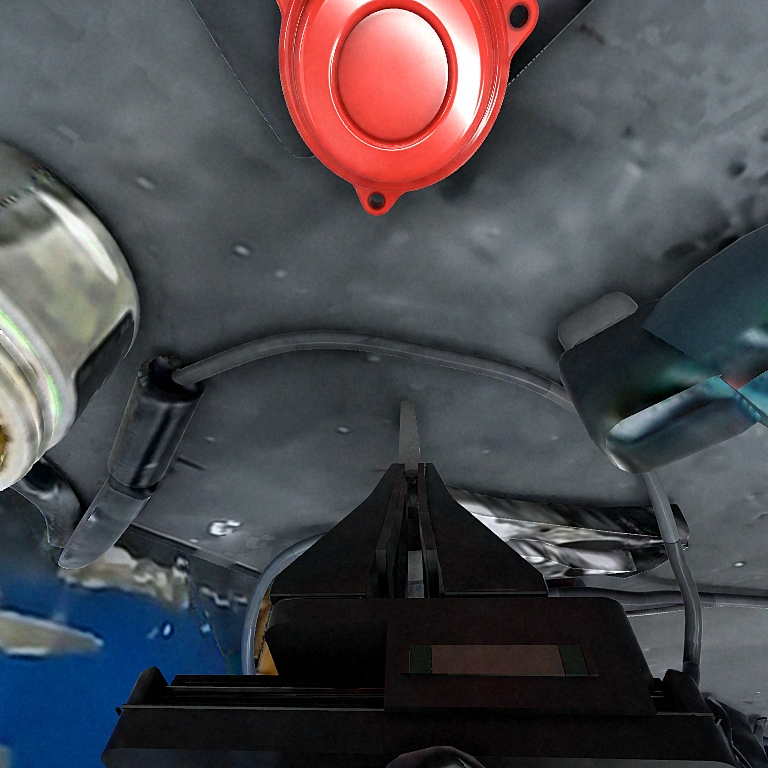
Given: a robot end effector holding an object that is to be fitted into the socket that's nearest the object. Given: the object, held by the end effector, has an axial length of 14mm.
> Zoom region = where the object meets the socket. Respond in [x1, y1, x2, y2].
[350, 440, 450, 540]
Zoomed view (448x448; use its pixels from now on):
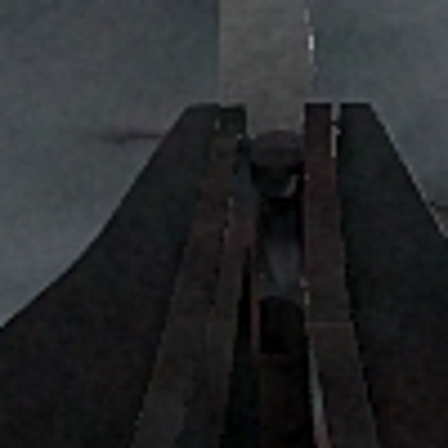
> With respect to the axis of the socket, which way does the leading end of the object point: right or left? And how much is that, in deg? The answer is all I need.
0°
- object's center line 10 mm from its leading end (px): (281, 182)
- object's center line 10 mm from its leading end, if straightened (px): (284, 204)
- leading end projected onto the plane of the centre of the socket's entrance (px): (292, 294)
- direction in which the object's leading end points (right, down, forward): [0.10, 0.90, 0.42]
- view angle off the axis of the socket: 35°
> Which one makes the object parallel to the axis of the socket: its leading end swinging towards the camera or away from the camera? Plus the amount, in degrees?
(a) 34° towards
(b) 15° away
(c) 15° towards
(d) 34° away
b
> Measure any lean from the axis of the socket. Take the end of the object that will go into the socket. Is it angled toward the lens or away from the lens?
Toward the lens
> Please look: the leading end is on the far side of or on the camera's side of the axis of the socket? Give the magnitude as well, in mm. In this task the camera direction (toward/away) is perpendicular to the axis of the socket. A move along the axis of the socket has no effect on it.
far side, 3.0 mm
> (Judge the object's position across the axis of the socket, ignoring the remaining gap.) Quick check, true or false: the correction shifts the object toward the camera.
True
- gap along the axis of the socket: 2.3 mm
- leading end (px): (290, 278)
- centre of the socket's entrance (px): (274, 325)
